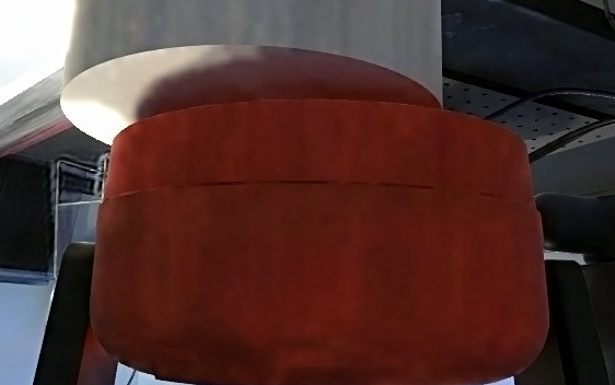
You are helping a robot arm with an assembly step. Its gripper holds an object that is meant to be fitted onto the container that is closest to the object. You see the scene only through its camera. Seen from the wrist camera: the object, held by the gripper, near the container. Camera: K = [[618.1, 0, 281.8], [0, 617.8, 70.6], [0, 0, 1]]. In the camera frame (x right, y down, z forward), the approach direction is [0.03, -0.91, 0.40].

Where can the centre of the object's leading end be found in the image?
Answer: (315, 157)

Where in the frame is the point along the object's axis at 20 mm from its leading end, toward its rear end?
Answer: (315, 272)

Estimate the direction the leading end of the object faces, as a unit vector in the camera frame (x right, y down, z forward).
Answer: [0.02, -0.94, 0.34]

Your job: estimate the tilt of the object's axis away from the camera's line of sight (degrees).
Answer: 77.9

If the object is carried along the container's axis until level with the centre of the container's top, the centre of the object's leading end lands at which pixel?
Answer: (315, 137)

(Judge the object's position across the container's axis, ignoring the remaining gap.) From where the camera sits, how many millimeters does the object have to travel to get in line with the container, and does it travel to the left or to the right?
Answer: 11 mm, to the left

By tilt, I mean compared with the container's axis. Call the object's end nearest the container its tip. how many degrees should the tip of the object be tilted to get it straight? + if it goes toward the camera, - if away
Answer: -3.8°

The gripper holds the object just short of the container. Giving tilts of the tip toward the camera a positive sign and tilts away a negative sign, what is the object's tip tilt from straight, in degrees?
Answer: +3.8°

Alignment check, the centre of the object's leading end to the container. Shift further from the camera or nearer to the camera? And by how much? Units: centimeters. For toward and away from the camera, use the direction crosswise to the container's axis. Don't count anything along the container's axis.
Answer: 0.5 cm nearer

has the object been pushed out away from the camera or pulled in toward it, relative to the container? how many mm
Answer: pushed out away from the camera, 5 mm

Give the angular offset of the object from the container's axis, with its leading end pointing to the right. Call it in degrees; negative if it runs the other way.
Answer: -0.7
